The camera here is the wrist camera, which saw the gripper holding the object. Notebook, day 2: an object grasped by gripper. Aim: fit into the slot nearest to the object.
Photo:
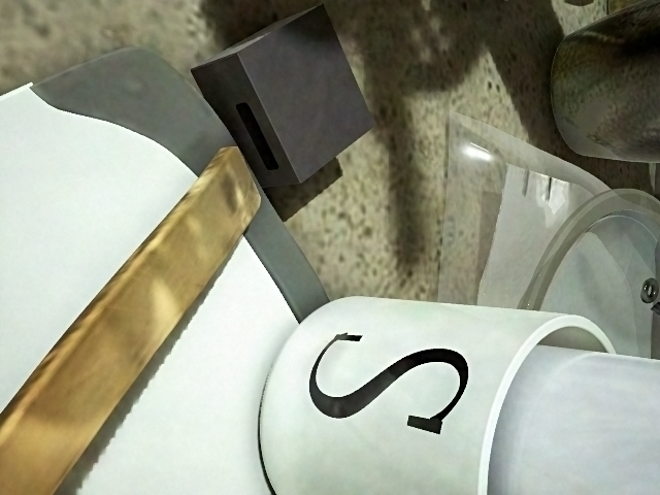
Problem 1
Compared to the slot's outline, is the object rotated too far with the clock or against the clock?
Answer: with

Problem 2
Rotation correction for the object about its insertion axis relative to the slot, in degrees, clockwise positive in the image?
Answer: -6

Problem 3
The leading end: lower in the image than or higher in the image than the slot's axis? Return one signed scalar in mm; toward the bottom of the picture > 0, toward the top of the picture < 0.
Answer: 8

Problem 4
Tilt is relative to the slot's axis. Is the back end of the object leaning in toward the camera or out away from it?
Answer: toward

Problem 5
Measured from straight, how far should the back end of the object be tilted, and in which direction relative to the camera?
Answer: 24°, away from the camera

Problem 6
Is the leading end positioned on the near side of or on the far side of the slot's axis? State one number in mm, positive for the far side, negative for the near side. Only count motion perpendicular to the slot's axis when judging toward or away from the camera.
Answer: 3

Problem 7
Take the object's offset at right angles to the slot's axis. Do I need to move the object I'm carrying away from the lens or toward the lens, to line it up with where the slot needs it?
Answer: I need to move it toward the lens.
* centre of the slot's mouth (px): [257, 137]
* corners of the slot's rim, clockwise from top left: [234, 104], [246, 101], [280, 168], [267, 170]
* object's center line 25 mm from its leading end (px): [217, 208]
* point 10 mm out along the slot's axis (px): [238, 150]
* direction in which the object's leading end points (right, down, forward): [0.24, -0.54, 0.81]
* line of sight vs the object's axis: 34 deg
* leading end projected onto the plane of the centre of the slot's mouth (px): [265, 158]
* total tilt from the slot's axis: 26 deg
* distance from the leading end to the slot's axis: 8 mm
